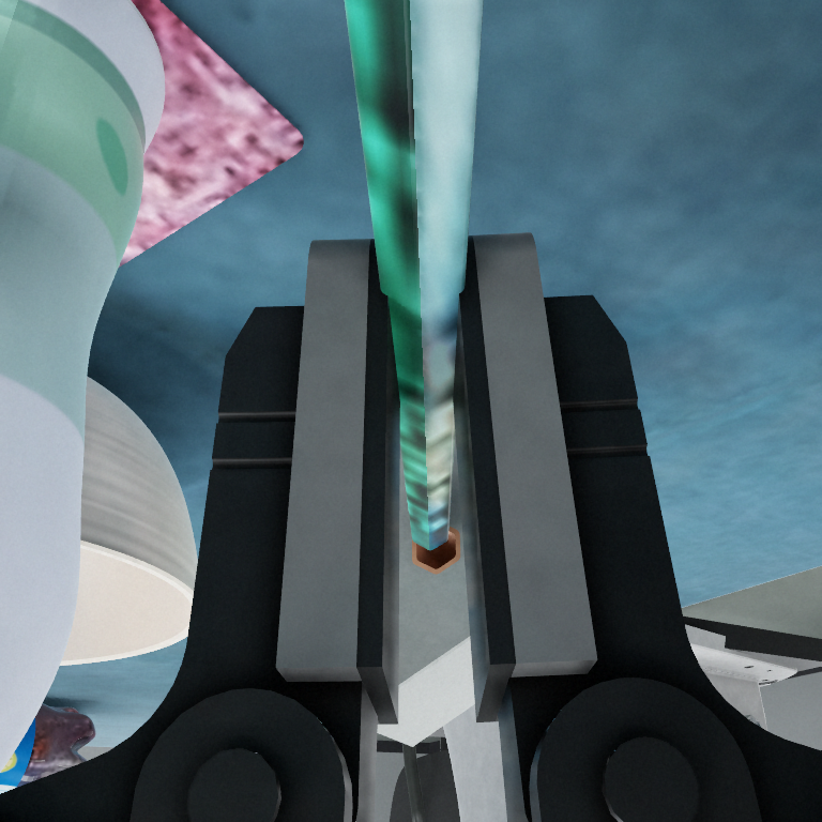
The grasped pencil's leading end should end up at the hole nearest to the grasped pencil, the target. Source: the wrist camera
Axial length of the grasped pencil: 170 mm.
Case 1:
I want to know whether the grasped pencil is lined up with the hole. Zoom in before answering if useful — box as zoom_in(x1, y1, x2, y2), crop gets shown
zoom_in(340, 430, 500, 590)
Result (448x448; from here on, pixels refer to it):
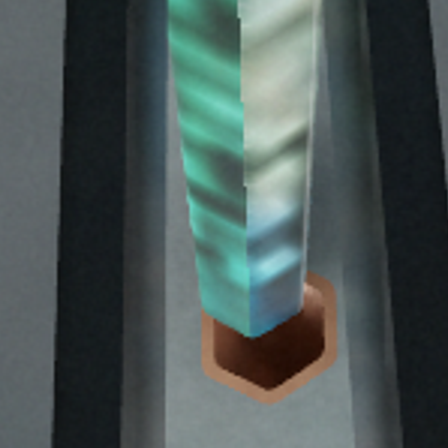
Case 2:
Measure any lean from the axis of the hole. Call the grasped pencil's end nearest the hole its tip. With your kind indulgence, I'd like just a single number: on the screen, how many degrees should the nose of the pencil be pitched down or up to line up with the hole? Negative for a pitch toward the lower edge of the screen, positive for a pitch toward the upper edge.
-7°
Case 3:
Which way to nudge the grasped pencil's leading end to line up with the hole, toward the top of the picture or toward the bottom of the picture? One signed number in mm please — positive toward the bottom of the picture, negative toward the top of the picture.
2.0
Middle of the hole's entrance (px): (268, 328)
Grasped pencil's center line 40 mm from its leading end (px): (246, 101)
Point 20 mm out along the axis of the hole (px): (183, 221)
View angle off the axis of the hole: 24°
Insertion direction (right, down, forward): [0.28, 0.46, 0.84]
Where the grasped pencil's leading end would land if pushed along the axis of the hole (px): (265, 299)
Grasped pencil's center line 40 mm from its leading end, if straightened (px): (49, 21)
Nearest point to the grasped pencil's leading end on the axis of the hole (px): (255, 311)
